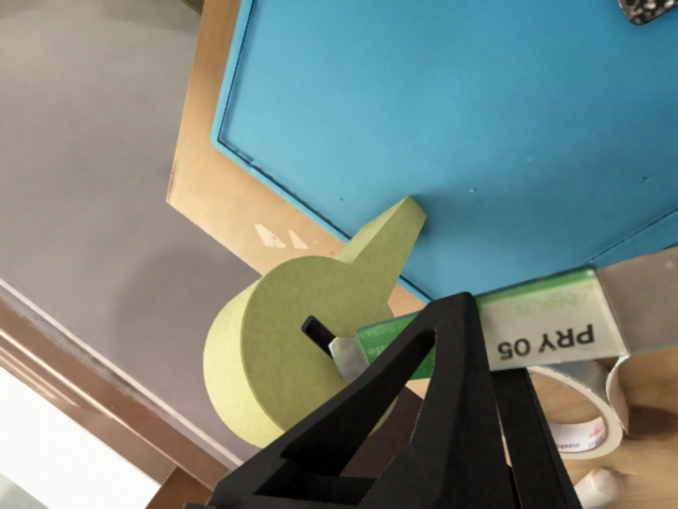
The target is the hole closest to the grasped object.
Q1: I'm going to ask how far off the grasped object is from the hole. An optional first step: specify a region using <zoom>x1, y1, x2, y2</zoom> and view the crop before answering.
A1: <zoom>230, 290, 410, 470</zoom>
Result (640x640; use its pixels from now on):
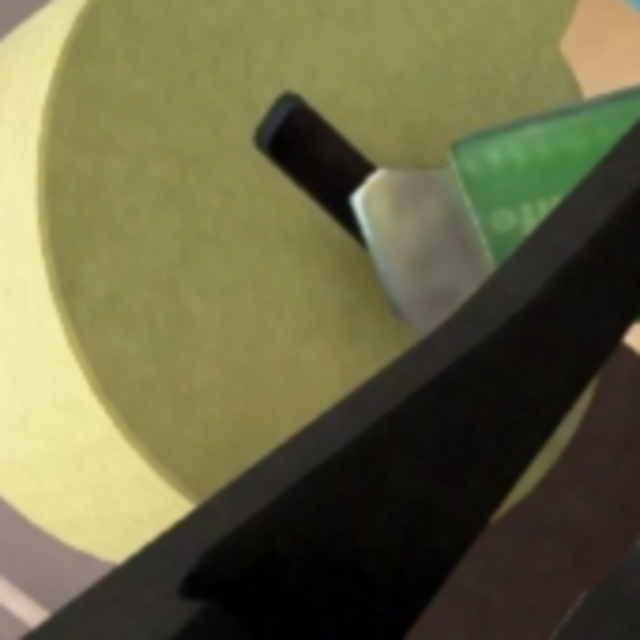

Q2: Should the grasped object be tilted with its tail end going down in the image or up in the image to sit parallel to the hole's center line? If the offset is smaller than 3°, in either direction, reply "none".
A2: up

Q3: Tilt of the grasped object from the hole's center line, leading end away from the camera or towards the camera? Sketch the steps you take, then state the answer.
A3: If it were straight, the grasped object would be seen about 34° from end-on
It's seen about 42° from end-on
Its tail end leans 42 - 34 = 8° away from the camera, so its leading end points towards the camera
=> towards

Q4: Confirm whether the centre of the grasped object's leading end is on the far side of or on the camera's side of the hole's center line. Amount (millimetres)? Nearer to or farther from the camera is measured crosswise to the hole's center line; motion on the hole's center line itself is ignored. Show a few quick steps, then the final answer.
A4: Leading end at (371,262), hole at (358,196)
Gap along the axis ≈ 5.6 mm
Pushed straight in, it lands at (344,270)
Its miss has a component of 36.5 px towards the camera
Scale that way ≈ 7.51 px/mm
Offset = 36.5 / 7.51 = 4.9 mm
=> camera's side, 4.9 mm

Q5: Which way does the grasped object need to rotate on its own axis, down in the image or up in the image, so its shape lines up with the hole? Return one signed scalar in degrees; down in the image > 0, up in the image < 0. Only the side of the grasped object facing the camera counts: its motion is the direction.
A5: 22

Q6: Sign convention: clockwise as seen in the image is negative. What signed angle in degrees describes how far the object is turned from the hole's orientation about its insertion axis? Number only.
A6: -22

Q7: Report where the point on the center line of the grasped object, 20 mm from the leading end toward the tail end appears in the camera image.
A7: (503,237)

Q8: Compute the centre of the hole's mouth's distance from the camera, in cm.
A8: 19.2 cm

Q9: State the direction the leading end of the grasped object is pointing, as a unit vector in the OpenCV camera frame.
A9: [-0.66, 0.28, 0.70]

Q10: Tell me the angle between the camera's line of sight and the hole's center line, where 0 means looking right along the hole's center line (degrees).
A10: 34°

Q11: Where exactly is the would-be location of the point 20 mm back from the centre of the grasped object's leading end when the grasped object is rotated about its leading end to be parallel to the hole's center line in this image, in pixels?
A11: (480,228)
